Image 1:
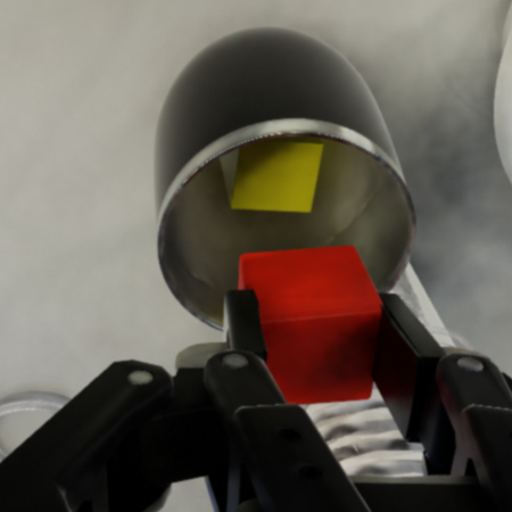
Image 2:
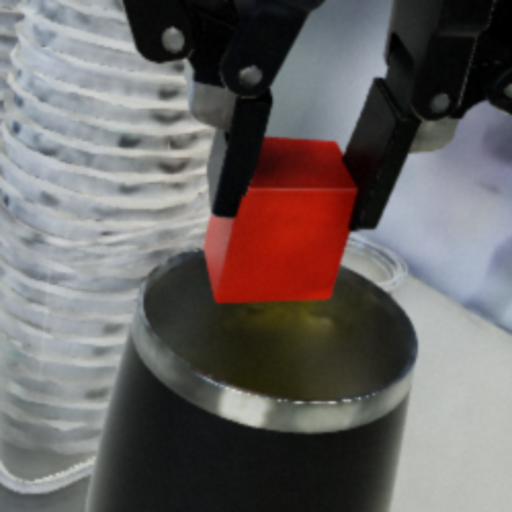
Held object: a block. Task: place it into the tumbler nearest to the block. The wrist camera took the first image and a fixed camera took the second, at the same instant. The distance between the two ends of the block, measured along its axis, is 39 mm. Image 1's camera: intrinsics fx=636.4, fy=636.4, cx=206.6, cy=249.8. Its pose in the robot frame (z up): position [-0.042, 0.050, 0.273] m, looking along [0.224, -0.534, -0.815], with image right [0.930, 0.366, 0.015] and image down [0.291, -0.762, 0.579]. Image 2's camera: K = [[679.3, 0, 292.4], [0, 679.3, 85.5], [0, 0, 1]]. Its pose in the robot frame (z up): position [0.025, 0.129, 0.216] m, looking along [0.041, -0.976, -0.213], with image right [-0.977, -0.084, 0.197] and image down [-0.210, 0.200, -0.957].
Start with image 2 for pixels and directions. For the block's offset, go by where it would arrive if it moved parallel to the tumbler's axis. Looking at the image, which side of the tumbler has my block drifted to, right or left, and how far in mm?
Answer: Left, 6 mm
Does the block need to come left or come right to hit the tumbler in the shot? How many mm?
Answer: Right, 6 mm
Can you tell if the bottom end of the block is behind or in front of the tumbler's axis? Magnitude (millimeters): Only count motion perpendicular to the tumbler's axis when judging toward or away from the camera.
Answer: 10 mm behind
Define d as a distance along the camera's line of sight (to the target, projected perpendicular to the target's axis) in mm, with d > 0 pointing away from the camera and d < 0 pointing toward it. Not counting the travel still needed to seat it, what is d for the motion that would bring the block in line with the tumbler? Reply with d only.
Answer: -10
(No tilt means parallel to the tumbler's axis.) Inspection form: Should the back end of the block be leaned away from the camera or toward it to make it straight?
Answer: The back end should be leaned 3° away from the camera.
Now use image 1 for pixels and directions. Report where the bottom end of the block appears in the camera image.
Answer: [293, 286]
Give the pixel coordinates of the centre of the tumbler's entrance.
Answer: [286, 248]
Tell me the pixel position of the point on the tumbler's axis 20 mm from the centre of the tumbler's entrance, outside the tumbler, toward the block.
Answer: [294, 289]
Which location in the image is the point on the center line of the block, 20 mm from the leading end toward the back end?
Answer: [302, 327]
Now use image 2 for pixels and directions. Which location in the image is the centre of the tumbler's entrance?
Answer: [279, 309]
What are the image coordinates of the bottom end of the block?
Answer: [264, 273]
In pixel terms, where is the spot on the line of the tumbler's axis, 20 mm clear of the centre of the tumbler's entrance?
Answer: [293, 245]
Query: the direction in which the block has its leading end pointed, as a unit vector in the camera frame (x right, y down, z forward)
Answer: [-0.21, 0.94, 0.26]
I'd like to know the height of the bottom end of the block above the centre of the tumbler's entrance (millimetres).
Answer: 5
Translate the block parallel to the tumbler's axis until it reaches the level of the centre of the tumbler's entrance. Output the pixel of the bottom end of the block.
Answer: [261, 287]
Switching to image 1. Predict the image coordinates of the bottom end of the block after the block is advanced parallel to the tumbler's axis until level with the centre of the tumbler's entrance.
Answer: [291, 277]
